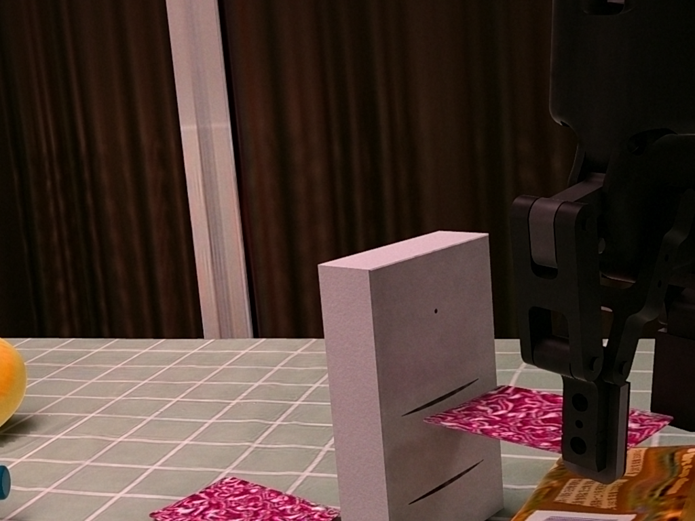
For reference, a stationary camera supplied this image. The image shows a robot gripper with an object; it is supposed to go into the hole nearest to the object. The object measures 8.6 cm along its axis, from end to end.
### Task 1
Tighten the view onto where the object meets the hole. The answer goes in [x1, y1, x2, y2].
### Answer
[295, 121, 695, 521]
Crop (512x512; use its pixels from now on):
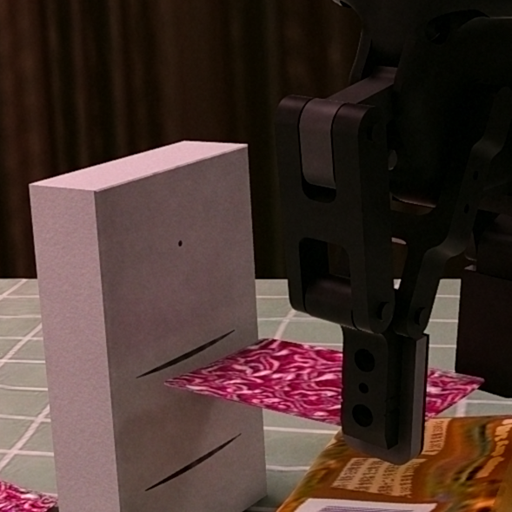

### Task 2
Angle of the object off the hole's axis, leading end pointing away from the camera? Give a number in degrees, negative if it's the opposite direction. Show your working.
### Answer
Leading end at (213,360)
50 mm back along its center line: (337,386)
If it were straight, that would be at (342,386)
The difference has a component of 4.0 px toward the camera
At about 1.57 px/mm, that's 4.0 / 1.57 = 2.5 mm
Its back end leans asin(2.5 / 50) = 3° that way, so its leading end points away from the camera
=> 3

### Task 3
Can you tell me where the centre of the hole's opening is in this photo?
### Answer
(188,355)

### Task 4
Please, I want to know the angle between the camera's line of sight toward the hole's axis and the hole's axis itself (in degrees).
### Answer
54°

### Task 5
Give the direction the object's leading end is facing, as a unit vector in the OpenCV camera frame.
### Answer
[-0.70, -0.06, 0.71]

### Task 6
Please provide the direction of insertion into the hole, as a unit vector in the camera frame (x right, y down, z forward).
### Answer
[-0.73, -0.06, 0.68]

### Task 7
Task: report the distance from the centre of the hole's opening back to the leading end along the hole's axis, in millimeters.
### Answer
11.3 mm

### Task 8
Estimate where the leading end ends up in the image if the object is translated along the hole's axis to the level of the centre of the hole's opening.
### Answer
(187,355)
